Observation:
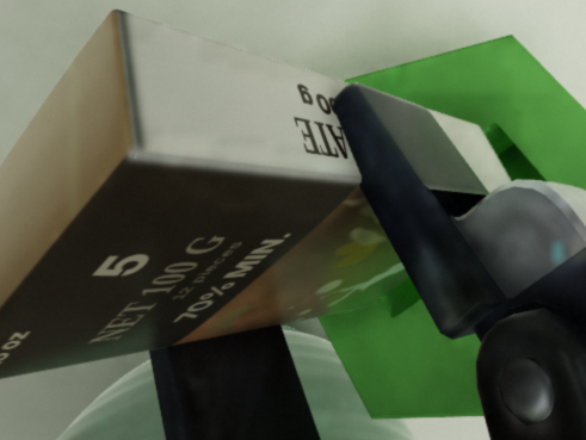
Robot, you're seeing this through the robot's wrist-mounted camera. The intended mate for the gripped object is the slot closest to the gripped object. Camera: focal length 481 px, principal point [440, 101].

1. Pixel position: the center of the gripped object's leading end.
[420, 217]

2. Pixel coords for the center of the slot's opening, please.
[443, 218]

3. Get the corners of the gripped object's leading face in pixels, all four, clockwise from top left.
[339, 232], [477, 120], [523, 197], [366, 308]

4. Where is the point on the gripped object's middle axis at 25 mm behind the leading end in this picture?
[341, 215]

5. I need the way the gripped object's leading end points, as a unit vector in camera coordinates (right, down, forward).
[0.57, 0.20, 0.79]

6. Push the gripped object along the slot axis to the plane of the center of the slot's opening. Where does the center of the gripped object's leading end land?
[434, 217]

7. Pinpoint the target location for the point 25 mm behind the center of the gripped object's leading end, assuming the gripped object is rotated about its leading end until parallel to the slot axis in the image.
[368, 215]

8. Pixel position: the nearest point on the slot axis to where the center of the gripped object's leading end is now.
[430, 218]

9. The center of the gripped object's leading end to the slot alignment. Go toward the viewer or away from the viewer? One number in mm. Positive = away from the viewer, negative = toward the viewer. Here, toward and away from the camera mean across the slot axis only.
-3

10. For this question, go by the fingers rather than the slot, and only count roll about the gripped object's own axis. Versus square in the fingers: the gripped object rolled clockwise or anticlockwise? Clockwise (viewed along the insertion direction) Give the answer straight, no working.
Clockwise

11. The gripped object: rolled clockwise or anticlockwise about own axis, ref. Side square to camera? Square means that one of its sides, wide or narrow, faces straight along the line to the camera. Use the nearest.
Anticlockwise

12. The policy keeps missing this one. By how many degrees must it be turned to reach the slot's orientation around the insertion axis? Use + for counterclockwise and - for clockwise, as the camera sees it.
8°

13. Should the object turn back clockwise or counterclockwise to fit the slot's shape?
counterclockwise

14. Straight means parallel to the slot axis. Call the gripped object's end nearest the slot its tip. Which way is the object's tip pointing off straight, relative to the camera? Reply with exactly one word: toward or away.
toward

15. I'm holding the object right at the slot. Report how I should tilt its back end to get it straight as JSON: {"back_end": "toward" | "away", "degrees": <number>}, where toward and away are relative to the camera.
{"back_end": "toward", "degrees": 14}
